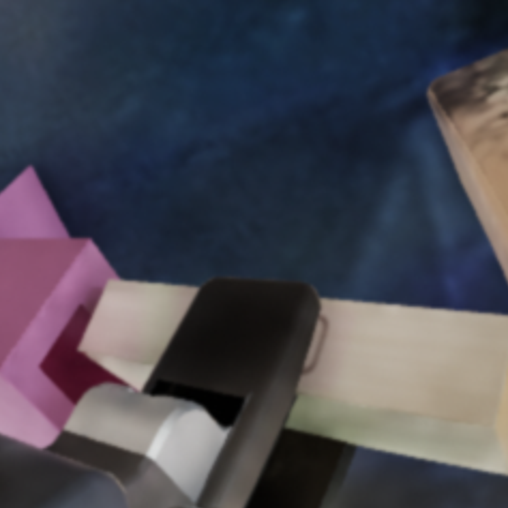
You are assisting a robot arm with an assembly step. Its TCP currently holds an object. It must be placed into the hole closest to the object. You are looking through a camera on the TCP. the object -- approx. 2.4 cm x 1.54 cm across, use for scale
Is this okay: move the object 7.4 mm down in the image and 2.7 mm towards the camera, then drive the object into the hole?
No. Twist the object 12 deg clockwise, as seen from its tail end. Then make that move, and slide it straight in.
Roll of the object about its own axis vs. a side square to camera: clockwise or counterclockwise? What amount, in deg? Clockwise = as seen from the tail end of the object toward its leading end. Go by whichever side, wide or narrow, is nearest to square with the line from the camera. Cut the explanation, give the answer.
Clockwise, 19 deg
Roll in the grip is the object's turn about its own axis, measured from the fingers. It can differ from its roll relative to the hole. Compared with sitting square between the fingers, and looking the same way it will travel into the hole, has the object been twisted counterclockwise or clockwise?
counterclockwise
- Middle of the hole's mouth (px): [92, 371]
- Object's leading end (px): [129, 340]
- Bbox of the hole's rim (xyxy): [38, 302, 139, 435]
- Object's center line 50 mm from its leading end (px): [358, 379]
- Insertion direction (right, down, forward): [-0.72, -0.05, 0.70]
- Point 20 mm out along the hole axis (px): [168, 386]
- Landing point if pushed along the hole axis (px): [107, 337]
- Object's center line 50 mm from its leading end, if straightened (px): [362, 372]
